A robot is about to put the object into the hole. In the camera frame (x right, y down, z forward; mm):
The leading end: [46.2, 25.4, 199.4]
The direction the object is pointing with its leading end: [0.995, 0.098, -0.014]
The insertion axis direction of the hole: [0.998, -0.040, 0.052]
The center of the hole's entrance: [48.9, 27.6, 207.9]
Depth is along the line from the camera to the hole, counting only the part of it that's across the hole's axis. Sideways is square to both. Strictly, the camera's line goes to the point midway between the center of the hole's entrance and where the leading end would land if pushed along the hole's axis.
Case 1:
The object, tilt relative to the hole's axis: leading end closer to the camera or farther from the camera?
Closer
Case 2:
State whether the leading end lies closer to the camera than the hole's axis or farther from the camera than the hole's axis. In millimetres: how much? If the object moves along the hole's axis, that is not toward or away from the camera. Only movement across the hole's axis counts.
9 mm closer
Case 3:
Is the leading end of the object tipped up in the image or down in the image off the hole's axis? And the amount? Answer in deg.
8 degrees down
